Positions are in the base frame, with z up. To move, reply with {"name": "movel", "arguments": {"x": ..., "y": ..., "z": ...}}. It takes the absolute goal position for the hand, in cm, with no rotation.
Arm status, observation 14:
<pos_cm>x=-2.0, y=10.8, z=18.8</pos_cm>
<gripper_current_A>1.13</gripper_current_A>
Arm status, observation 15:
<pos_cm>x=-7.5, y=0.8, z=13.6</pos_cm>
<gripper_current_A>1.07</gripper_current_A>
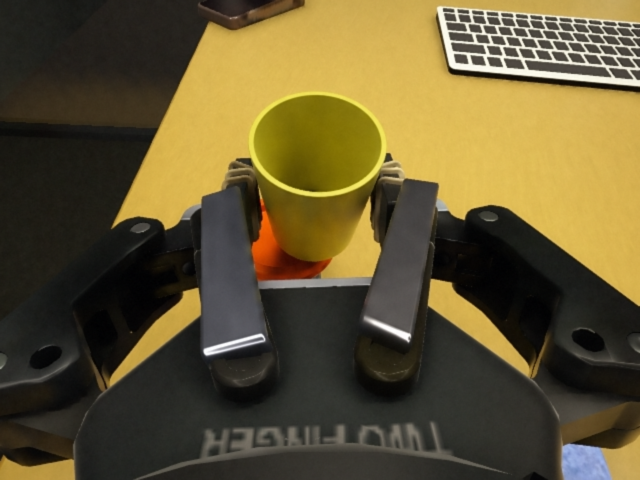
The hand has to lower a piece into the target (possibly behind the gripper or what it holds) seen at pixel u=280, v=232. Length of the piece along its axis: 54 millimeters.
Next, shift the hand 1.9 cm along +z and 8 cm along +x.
{"name": "movel", "arguments": {"x": 0.5, "y": 0.8, "z": 15.5}}
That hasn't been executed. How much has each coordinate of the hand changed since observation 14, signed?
x=-5.5, y=-10.0, z=-5.2
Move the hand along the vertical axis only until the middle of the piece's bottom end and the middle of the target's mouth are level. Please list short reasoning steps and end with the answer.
Now at x=-7.5, y=0.8, z=13.6
Move by x=0.0, y=0.0, z=-0.8
x: -7.5 + 0.0 = -7.5
y: 0.8 + 0.0 = 0.8
z: 13.6 - 0.8 = 12.8
Final answer: {"name": "movel", "arguments": {"x": -7.5, "y": 0.8, "z": 12.8}}
